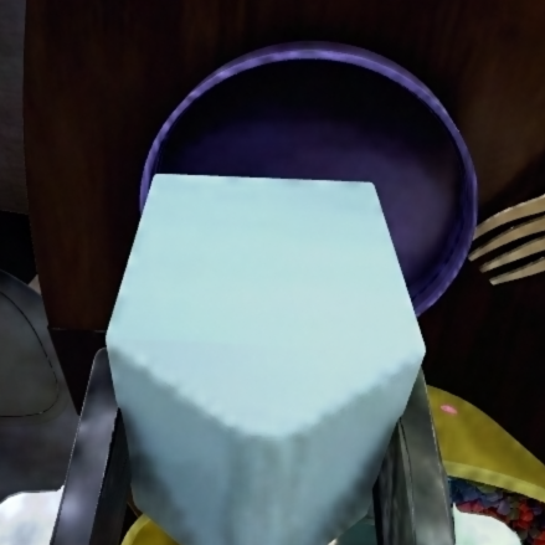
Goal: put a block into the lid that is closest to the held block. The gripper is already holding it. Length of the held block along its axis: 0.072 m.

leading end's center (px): (257, 265)
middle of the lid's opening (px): (301, 229)
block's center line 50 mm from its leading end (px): (255, 421)
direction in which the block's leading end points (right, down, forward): [0.02, -0.66, 0.75]
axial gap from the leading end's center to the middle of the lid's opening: 19.2 mm
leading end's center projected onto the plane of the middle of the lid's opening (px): (265, 228)

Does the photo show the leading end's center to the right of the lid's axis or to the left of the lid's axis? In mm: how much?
left, 10.0 mm

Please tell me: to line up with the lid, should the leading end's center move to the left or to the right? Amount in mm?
right, 10.0 mm

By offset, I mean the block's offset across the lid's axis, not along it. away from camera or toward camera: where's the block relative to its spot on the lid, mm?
away from camera, 1.7 mm

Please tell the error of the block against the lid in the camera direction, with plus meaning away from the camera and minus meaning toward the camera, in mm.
+1.7 mm

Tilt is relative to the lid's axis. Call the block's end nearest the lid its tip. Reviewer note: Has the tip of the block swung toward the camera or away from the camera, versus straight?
The tip has swung 3° toward the camera.

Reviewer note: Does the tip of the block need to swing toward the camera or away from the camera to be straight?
The tip needs to swing 3° away from the camera.

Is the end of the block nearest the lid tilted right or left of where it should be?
left

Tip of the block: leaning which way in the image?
Left

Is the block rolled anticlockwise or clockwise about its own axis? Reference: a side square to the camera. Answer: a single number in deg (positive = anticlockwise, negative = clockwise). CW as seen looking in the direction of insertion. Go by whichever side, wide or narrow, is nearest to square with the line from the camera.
-2
